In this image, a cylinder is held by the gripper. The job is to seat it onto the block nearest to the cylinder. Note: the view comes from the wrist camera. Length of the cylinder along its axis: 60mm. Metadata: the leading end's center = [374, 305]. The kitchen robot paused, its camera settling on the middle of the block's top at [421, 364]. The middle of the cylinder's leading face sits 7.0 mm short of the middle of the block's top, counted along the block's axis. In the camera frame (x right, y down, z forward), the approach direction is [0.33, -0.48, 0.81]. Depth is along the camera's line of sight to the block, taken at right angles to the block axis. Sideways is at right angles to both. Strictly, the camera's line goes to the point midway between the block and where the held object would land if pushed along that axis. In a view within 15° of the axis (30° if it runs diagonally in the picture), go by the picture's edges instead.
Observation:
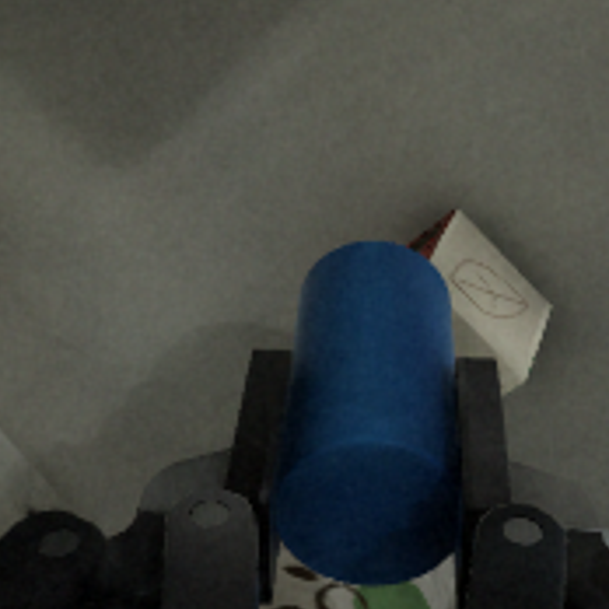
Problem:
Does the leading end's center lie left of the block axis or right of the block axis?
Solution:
Left
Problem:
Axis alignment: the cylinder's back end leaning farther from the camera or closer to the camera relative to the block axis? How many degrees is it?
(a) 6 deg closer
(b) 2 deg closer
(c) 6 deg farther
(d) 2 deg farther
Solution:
a
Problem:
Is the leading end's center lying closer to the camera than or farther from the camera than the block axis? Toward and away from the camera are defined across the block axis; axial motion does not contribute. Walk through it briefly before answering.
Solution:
Leading end at [374, 305], block at [421, 364]
Gap along the axis ≈ 7.0 mm
Pushed straight on, it lands at [384, 286]
Its miss has a component of 52.0 px closer to the camera
Scale that way ≈ 4.07 px/mm
Offset = 52.0 / 4.07 = 12.8 mm
So: Closer
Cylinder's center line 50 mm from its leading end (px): [369, 475]
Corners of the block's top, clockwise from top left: [321, 347], [421, 273], [526, 382], [421, 448]
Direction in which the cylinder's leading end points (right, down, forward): [0.06, -0.51, 0.86]
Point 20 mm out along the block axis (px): [393, 422]
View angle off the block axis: 37 deg
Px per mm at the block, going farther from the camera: 4.0
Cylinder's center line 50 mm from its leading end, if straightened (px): [282, 465]
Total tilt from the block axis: 16 deg
